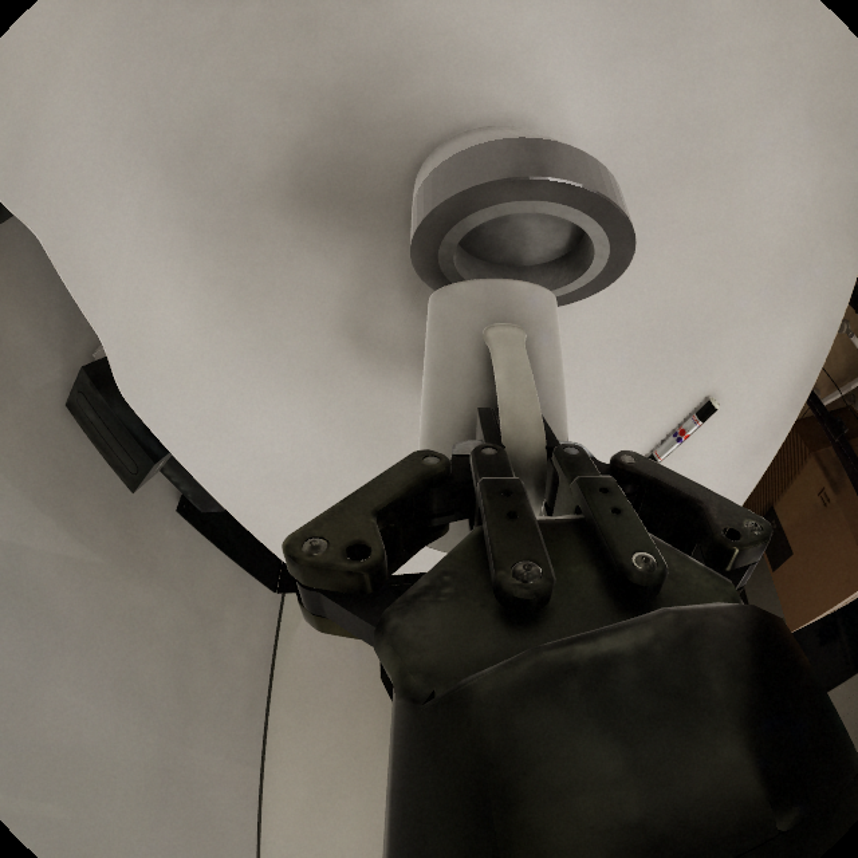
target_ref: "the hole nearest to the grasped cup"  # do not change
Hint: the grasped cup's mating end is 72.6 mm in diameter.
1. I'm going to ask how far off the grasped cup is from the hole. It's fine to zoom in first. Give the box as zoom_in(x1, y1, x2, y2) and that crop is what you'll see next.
zoom_in(320, 150, 630, 460)
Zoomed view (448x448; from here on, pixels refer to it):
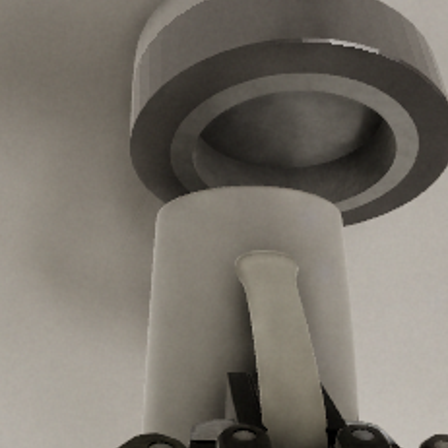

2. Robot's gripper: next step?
Tilt the grasped cup's back end 2.4° right and 11.9° to the near side, pivoting on its leading end. Shift the grasped cup 19.1 mm right and 20.0 mm to the near side. Then guide it straight in.
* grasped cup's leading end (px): x=249, y=217
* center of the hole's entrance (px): x=295, y=158
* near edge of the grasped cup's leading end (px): x=240, y=184
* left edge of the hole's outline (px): x=194, y=166
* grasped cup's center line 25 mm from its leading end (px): x=250, y=281
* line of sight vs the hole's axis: 54.6°
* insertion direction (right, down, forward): [0.01, -0.98, 0.20]
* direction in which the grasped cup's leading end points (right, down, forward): [0.01, -1.00, -0.01]
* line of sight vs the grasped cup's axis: 72.0°
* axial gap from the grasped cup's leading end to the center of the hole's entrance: 12.1 mm
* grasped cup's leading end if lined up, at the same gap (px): x=298, y=186
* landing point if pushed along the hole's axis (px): x=247, y=190
